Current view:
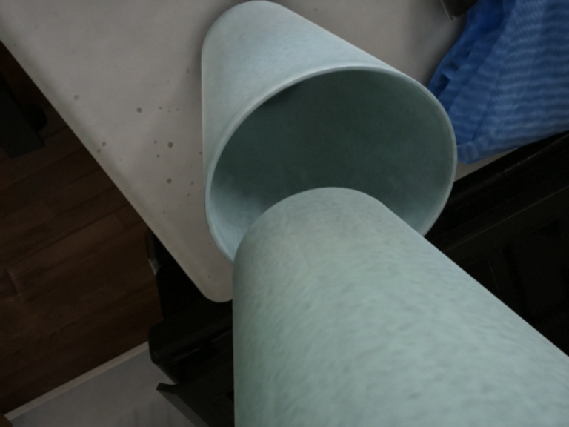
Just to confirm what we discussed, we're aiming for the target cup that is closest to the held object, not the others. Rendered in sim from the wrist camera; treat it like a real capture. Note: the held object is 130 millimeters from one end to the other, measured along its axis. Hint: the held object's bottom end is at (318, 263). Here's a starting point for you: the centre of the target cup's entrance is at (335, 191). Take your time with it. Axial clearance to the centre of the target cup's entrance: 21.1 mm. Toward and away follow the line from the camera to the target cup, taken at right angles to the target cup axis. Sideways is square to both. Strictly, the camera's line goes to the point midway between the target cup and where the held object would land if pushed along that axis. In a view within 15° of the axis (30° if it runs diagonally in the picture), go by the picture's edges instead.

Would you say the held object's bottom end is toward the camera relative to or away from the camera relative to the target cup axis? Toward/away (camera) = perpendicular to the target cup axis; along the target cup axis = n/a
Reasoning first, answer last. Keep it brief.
Leading end at (318, 263), target cup at (335, 191)
Gap along the axis ≈ 21.1 mm
Pushed straight in, it lands at (300, 225)
Its miss has a component of 14.0 px away from the camera
Scale that way ≈ 2.29 px/mm
Offset = 14.0 / 2.29 = 6.1 mm
Final answer: away
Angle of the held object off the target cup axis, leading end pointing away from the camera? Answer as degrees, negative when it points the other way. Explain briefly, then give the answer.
If it were straight, the held object would be seen about 43° from end-on
It's seen about 37° from end-on
Its tail end leans 43 - 37 = 6° toward the camera, so its leading end points away from the camera
Final answer: 6
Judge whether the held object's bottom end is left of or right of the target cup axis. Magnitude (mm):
15.9 mm left
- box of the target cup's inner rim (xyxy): [210, 70, 451, 288]
